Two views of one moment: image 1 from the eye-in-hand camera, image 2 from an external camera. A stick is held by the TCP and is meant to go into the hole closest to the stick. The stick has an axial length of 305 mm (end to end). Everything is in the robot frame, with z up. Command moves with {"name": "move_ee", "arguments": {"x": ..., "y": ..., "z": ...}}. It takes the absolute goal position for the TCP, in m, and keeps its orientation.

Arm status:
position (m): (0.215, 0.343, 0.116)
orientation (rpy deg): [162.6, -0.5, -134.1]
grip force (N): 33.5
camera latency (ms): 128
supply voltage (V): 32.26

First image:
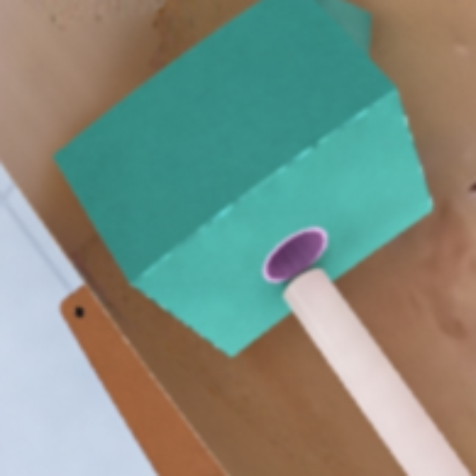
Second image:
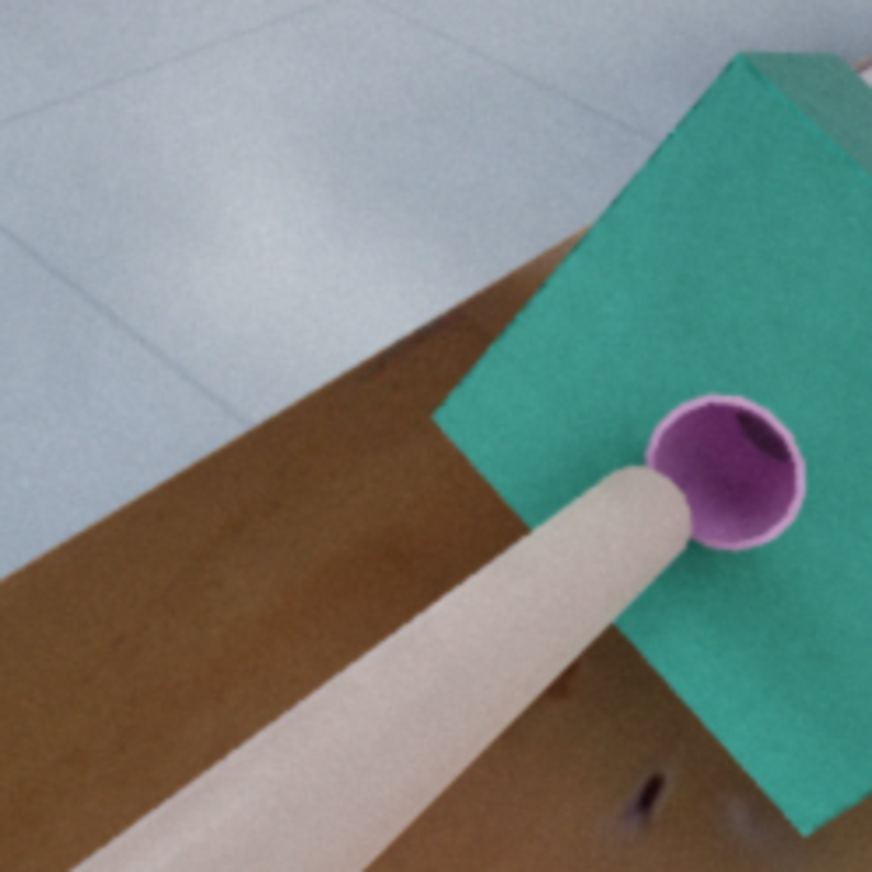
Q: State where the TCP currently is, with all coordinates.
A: (0.215, 0.343, 0.116)

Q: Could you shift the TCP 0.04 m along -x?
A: {"name": "move_ee", "arguments": {"x": 0.175, "y": 0.343, "z": 0.116}}

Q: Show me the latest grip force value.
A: 33.5 N
